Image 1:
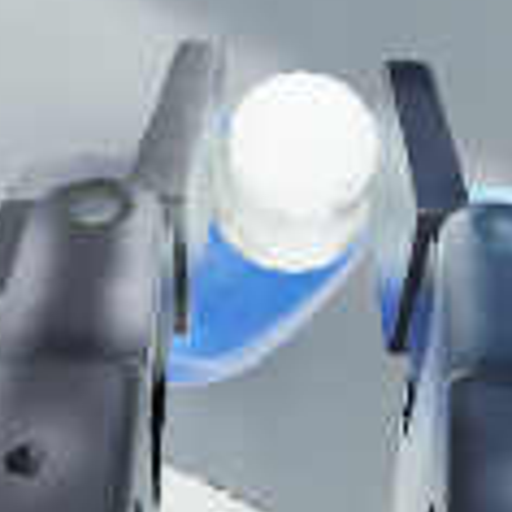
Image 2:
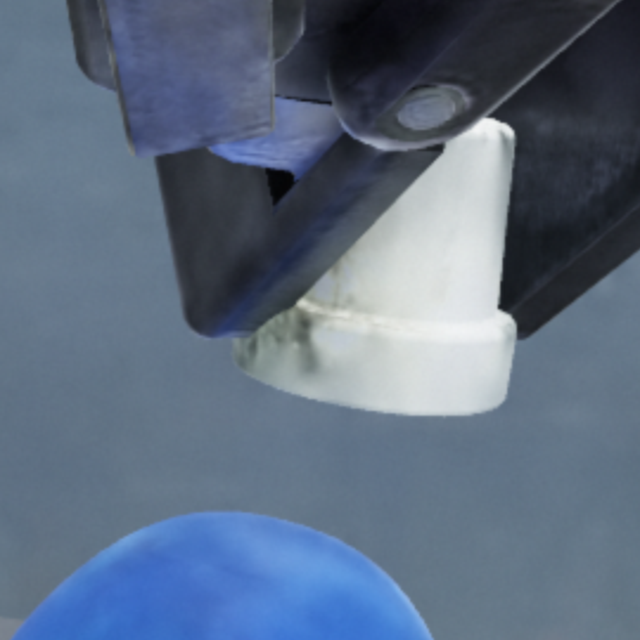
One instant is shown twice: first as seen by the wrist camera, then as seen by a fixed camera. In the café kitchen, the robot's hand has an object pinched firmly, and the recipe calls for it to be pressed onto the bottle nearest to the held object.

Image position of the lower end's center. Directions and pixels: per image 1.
(292,190)
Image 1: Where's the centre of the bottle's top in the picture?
(219,223)
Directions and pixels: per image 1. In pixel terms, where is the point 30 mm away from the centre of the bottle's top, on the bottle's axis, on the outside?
(216,187)
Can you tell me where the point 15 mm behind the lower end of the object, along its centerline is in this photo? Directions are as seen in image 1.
(298,164)
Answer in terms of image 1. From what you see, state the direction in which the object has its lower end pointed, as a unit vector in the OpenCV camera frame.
[-0.08, 0.22, 0.97]
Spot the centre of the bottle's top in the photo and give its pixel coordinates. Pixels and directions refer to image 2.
(252,533)
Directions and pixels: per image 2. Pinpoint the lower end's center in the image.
(367,377)
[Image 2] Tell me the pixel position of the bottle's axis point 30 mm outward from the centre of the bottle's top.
(314,207)
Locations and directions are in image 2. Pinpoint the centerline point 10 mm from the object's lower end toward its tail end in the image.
(384,272)
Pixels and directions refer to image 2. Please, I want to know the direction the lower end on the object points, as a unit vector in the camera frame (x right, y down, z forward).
[-0.15, 0.98, 0.16]
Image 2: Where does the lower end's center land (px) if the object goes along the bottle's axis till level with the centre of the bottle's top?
(340,517)
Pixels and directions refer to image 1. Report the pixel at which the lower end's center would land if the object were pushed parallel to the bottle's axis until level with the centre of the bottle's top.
(286,206)
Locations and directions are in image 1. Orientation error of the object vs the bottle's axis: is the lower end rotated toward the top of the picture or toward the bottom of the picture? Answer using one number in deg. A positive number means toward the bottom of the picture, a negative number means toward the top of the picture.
3
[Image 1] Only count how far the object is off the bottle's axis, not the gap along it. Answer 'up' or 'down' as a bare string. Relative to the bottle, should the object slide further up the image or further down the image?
down
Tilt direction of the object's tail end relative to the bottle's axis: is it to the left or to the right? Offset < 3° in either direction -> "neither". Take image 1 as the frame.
neither
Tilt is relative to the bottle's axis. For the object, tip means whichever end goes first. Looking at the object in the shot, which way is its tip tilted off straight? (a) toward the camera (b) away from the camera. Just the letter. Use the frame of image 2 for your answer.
a
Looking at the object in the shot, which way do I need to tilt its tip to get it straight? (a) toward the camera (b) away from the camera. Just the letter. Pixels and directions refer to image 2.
b
